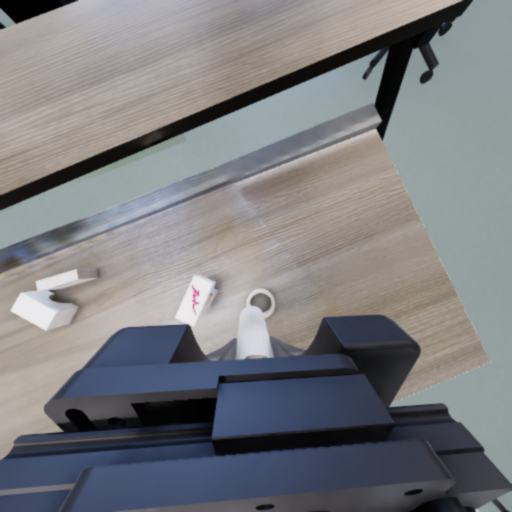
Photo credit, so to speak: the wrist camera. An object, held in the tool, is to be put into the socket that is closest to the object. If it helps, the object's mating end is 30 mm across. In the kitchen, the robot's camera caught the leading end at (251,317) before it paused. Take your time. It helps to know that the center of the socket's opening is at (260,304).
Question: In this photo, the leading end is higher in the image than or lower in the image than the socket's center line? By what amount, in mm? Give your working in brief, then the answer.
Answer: Leading end at (251,317), socket at (260,304)
Gap along the axis ≈ 37.2 mm
Pushed straight in, it lands at (252,309)
Its miss has a component of 5.6 px down in the image
Scale that way ≈ 0.69 px/mm
Offset = 5.6 / 0.69 = 8.1 mm
=> Lower, 8.1 mm

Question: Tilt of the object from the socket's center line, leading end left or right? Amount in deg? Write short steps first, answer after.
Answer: Leading end at (251,317)
50 mm back along its center line: (253,340)
If it were straight, that would be at (249,333)
The difference has a component of 3.9 px right
At about 1.07 px/mm, that's 3.9 / 1.07 = 3.6 mm
Its tail end leans asin(3.6 / 50) = 4° that way, so its leading end points left
=> Left, 4°

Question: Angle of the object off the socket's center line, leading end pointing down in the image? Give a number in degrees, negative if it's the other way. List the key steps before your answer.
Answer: Leading end at (251,317)
50 mm back along its center line: (253,340)
If it were straight, that would be at (249,333)
The difference has a component of 7.0 px down in the image
At about 1.11 px/mm, that's 7.0 / 1.11 = 6.3 mm
Its tail end leans asin(6.3 / 50) = 7° that way, so its leading end points up in the image
=> -7
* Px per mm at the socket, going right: 0.7
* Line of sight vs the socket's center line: 12°
